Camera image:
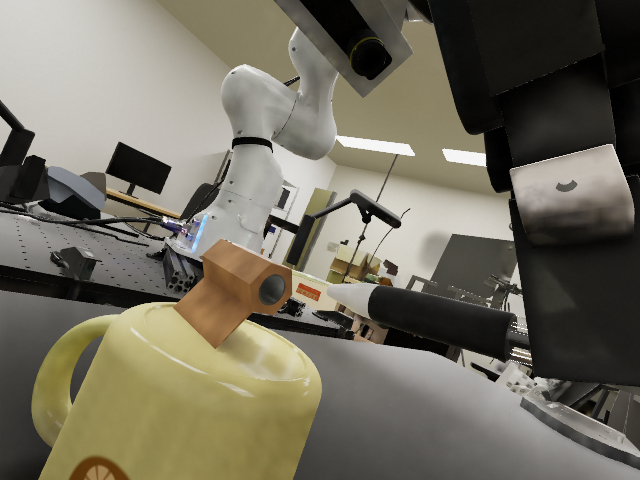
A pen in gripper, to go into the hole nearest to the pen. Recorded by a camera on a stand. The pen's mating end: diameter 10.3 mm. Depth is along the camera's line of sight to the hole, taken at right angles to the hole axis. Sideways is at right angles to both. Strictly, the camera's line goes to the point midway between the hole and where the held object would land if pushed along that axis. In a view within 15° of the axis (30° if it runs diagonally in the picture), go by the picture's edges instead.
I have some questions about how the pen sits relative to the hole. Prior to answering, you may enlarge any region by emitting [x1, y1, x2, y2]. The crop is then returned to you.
[230, 120, 490, 380]
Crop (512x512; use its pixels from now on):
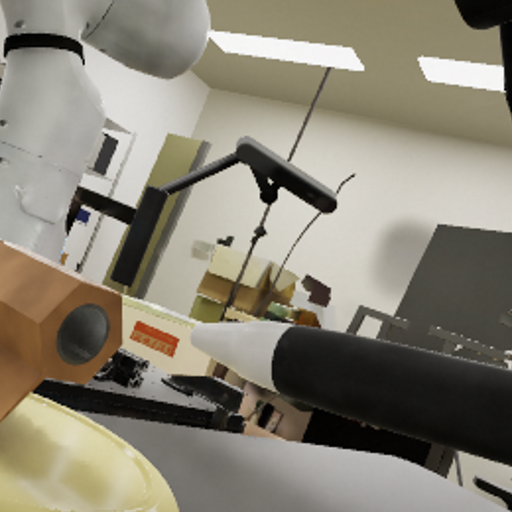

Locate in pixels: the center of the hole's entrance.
(83, 334)

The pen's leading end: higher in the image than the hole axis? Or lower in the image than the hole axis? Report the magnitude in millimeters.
9 mm higher

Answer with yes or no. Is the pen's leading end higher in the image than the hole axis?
Yes

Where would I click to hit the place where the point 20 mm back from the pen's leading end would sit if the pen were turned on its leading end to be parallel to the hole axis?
(293, 381)

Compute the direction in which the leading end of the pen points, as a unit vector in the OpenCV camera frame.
[-0.73, -0.09, 0.68]

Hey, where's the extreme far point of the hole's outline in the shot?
(101, 343)

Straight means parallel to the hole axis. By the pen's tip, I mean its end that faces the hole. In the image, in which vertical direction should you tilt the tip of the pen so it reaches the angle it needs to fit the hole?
Up

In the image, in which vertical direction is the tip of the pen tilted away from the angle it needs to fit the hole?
Down

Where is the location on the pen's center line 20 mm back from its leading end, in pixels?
(299, 362)

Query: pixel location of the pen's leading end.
(196, 335)

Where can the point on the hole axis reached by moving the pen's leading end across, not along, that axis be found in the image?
(186, 393)

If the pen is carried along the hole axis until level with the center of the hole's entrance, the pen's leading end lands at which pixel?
(91, 284)
